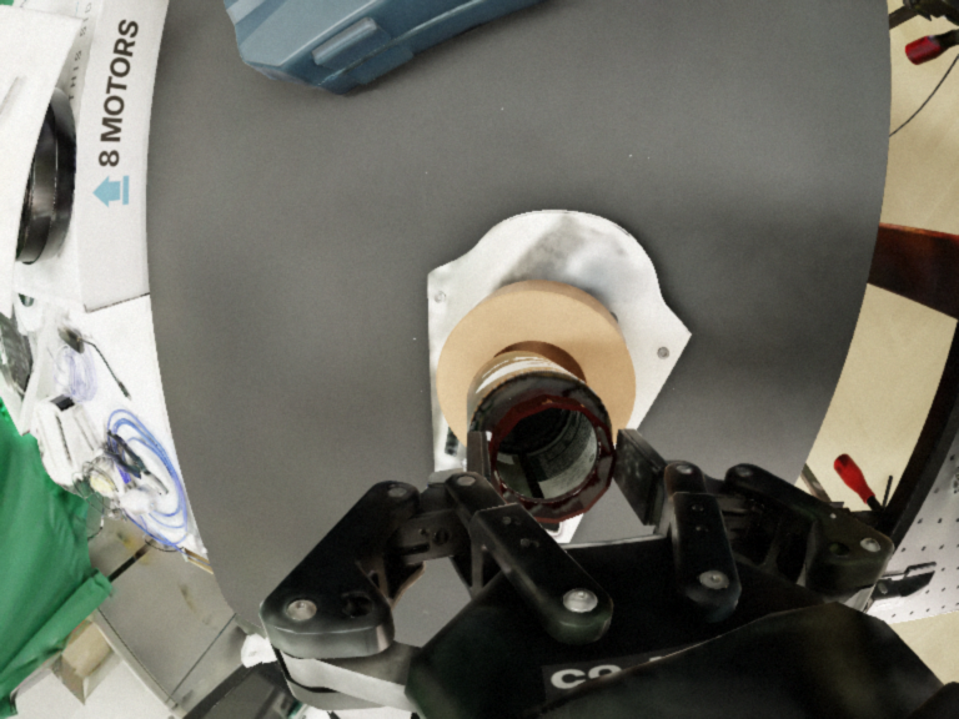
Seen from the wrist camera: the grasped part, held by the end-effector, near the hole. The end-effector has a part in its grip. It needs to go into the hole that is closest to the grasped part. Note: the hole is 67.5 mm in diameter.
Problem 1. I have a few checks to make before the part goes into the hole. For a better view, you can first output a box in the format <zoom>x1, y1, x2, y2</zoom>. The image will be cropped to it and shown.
<zoom>320, 250, 670, 600</zoom>
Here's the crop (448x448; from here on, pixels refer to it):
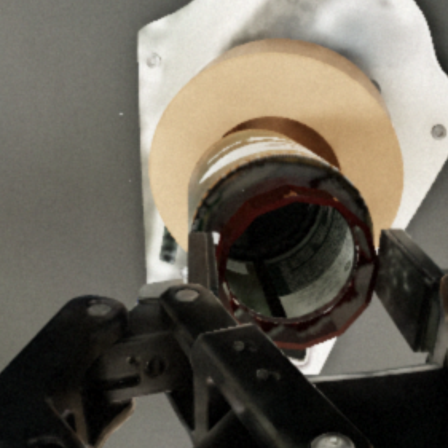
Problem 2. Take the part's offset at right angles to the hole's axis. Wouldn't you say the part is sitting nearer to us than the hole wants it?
No
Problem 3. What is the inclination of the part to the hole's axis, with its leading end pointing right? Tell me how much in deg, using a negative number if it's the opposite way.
-11
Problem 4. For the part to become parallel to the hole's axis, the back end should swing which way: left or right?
Left
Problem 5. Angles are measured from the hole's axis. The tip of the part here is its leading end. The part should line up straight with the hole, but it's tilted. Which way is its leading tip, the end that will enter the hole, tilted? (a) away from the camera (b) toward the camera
a
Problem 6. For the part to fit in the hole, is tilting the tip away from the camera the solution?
No
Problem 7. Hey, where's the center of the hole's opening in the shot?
(273, 182)
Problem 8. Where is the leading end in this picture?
(253, 194)
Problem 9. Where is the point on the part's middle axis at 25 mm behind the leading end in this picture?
(260, 206)
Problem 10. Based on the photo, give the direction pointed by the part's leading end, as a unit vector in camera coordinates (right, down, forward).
[-0.03, -0.12, 0.99]
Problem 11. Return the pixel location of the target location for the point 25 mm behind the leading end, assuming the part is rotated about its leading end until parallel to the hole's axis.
(245, 217)
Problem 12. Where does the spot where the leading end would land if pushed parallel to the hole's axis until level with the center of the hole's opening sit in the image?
(256, 185)
